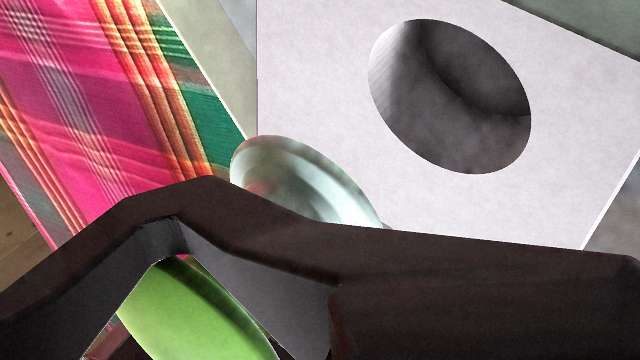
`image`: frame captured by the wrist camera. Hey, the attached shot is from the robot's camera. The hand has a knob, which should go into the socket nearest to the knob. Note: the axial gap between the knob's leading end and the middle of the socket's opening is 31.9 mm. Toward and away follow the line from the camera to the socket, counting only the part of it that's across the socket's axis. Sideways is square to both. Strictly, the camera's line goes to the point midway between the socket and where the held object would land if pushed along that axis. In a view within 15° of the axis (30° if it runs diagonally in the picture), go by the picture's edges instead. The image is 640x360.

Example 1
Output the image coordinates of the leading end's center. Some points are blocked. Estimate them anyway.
(308, 208)
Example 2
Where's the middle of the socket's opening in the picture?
(444, 101)
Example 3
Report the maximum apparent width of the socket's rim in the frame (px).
183 px
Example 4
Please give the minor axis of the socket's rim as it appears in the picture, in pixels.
131 px
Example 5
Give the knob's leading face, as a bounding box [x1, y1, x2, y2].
[236, 131, 388, 278]
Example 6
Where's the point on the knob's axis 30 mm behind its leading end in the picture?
(186, 340)
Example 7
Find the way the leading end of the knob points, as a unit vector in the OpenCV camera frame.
[0.57, -0.60, 0.55]
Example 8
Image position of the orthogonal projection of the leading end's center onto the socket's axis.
(346, 211)
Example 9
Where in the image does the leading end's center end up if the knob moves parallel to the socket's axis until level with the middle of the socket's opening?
(407, 104)
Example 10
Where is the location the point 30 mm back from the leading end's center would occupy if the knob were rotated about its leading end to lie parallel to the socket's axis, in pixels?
(185, 339)
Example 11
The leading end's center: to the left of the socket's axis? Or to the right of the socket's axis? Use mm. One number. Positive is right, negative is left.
-4.7
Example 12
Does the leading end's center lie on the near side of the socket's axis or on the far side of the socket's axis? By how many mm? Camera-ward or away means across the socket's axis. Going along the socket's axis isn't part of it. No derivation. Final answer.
Far side, 7.2 mm
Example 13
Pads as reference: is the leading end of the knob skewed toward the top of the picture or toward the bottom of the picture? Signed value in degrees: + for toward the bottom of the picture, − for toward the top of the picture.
-8
